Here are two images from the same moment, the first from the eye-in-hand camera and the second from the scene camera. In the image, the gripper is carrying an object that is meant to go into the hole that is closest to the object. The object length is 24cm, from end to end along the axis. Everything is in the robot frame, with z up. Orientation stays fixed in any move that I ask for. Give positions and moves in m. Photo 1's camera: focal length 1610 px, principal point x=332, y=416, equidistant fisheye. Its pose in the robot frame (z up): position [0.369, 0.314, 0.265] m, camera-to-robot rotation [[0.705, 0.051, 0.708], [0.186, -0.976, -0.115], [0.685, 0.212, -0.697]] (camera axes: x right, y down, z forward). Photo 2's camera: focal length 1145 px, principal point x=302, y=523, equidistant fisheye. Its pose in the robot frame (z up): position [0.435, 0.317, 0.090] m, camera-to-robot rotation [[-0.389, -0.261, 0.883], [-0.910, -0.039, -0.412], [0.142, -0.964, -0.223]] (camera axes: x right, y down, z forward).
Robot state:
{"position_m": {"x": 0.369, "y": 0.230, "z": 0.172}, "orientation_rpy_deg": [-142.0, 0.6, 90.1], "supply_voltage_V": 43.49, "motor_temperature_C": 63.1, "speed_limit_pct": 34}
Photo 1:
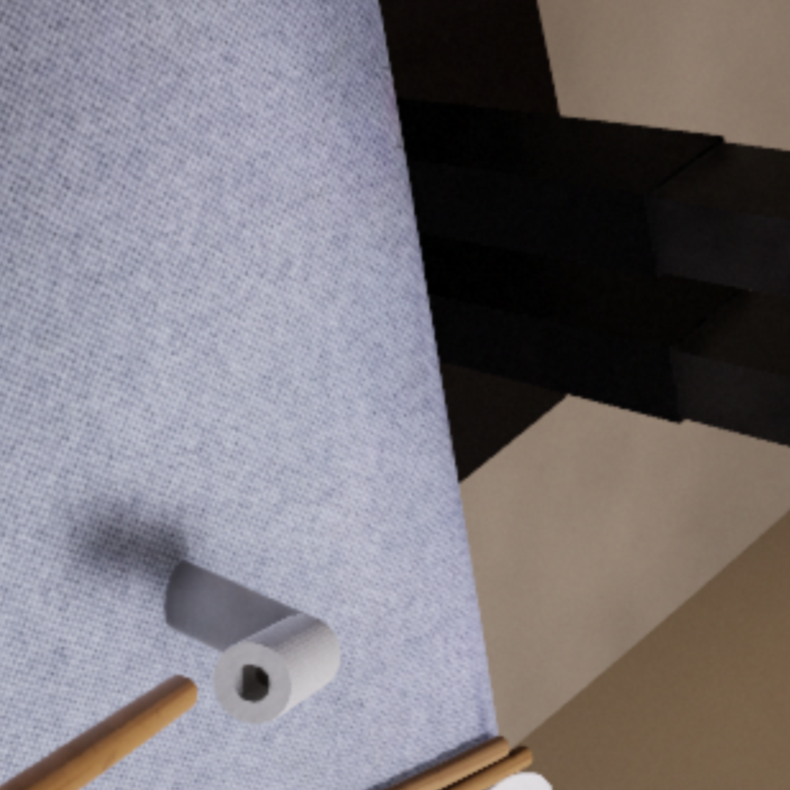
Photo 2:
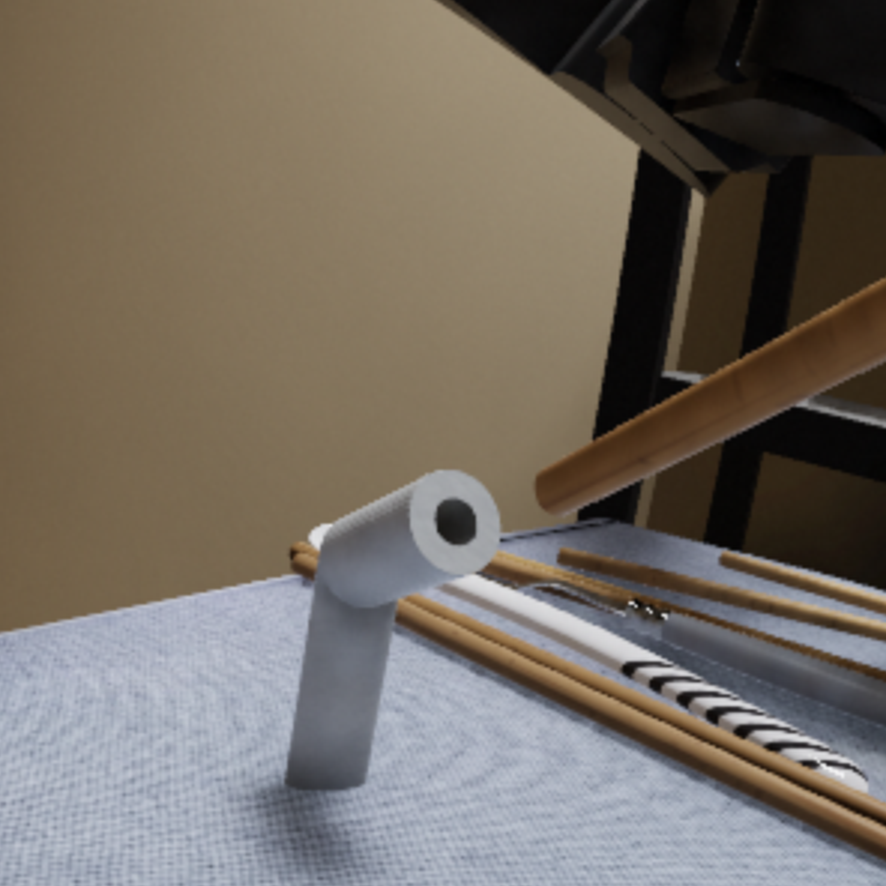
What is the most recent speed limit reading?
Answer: 34%
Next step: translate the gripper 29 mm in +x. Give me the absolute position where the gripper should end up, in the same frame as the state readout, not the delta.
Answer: {"x": 0.398, "y": 0.230, "z": 0.172}
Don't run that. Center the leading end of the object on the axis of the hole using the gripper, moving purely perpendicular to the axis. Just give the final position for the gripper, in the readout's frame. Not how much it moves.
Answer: {"x": 0.370, "y": 0.226, "z": 0.175}
